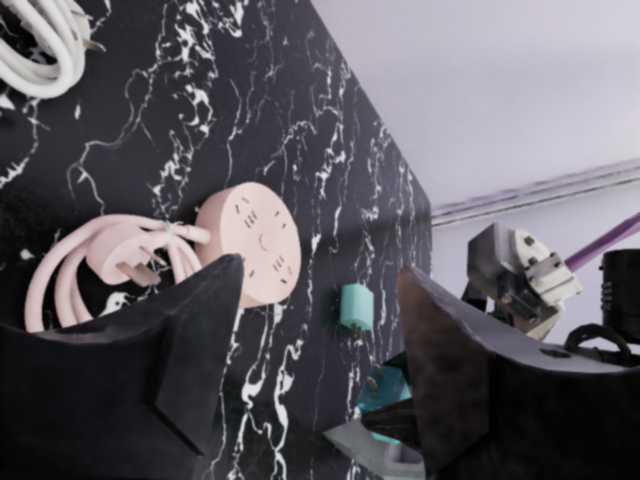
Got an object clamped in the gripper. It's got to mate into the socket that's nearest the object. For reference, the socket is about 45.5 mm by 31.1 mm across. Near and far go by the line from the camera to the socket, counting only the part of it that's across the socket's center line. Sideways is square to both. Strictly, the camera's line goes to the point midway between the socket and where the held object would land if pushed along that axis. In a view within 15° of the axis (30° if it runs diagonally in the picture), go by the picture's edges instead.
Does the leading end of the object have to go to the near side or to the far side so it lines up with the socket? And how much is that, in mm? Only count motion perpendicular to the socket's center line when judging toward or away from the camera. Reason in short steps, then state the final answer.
Leading end at (394, 421), socket at (408, 435)
Gap along the axis ≈ 25.7 mm
Pushed straight in, it lands at (405, 435)
Its miss has a component of 1.9 px to the far side
Scale that way ≈ 1.09 px/mm
Offset = 1.9 / 1.09 = 1.7 mm
Answer: 1.7 mm to the near side

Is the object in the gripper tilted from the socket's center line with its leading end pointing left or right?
Left

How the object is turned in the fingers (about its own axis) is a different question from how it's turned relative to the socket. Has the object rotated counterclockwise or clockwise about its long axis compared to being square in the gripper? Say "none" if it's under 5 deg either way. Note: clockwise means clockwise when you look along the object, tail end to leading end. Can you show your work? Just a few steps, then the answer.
Across its leading end, its midline runs from (380, 418) to (407, 424)
Square in the fingers, that would run from (380, 420) to (408, 421)
So it's rolled about 10° clockwise
Answer: Clockwise

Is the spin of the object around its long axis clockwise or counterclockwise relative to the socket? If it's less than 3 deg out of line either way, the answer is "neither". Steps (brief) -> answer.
Across its leading end, its midline runs from (380, 418) to (407, 424)
Matched to the socket, that would run from (380, 420) to (408, 422)
So it's rolled about 9° clockwise
Answer: Clockwise

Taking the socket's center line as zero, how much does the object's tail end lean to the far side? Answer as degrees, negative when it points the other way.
2

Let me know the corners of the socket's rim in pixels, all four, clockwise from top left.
(394, 410), (427, 410), (423, 464), (387, 462)

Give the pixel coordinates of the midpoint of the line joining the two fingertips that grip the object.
(369, 389)

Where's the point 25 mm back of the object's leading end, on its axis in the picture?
(385, 401)

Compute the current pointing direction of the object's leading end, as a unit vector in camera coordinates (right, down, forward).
[0.35, 0.82, 0.46]
